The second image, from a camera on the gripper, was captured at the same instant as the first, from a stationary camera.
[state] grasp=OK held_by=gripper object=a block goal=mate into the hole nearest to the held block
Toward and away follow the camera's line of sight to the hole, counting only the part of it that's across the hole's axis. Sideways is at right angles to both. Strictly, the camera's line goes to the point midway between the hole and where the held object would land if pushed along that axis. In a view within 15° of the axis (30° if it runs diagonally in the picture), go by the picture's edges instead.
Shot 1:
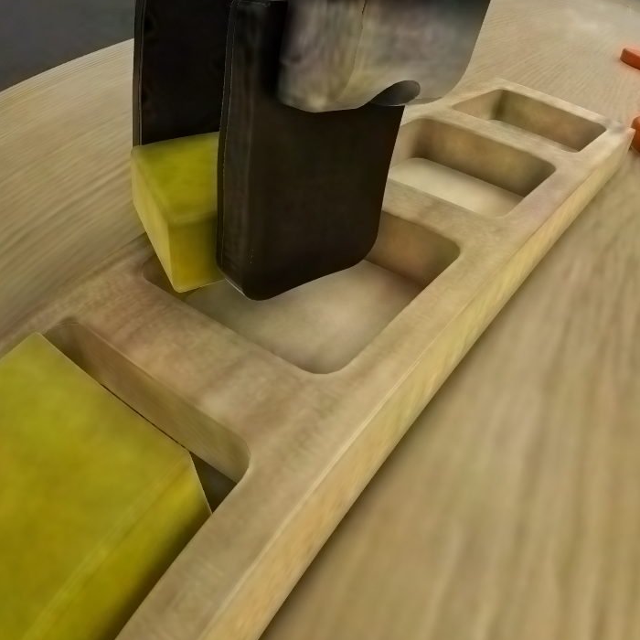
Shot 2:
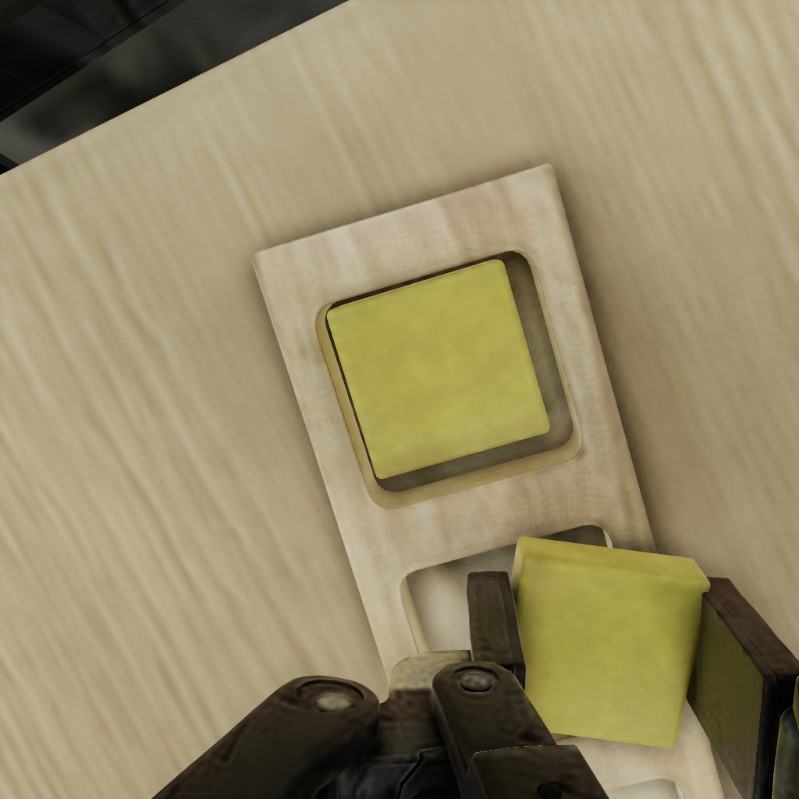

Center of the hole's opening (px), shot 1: [303, 252]
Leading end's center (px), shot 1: [243, 222]
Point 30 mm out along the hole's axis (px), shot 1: [317, 60]
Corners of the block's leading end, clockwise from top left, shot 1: [132, 205], [292, 173], [375, 246], [175, 298]
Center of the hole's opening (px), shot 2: [528, 646]
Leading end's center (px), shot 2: [590, 627]
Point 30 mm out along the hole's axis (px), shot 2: [544, 728]
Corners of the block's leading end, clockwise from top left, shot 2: [517, 533], [694, 556], [660, 716], [490, 694]
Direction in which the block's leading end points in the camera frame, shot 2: [0.02, -0.22, 0.98]
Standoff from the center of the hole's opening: 1.9 mm
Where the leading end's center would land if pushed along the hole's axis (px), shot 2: [588, 622]
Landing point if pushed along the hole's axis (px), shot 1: [244, 232]
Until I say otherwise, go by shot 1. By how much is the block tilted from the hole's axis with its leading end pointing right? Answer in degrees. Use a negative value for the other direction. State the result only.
-2
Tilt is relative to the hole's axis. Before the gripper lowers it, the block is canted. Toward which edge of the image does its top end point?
Right
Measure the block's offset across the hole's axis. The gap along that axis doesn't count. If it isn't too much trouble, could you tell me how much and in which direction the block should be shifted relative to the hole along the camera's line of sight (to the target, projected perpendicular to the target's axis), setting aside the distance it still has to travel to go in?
7.1 mm toward the camera
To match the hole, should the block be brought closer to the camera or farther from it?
Closer
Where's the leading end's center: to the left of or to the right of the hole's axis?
Left
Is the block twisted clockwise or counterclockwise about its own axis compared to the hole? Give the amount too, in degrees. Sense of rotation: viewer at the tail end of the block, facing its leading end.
Clockwise, 24°
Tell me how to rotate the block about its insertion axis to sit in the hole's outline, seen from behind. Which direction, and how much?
Counterclockwise, 24 degrees
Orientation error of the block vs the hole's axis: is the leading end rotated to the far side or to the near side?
Near side
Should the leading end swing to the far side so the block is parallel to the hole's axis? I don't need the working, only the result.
Yes
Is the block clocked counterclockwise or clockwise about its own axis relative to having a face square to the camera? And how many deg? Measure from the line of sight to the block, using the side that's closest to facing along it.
Counterclockwise, 20°
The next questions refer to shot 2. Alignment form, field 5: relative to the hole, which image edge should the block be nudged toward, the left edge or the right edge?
Left edge
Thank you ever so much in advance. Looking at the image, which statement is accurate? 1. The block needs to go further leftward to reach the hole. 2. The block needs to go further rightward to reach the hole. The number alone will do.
1
